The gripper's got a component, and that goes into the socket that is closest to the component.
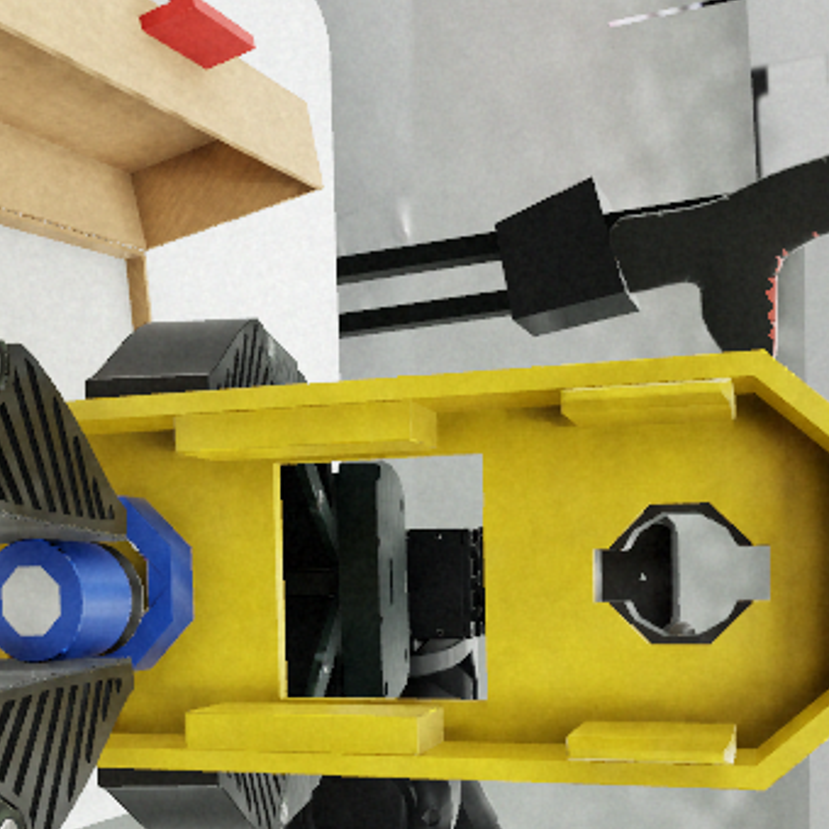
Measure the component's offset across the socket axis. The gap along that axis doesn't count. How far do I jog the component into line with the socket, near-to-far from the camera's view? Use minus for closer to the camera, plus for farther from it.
+8.7 mm
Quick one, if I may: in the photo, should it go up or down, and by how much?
Up, 2.9 mm
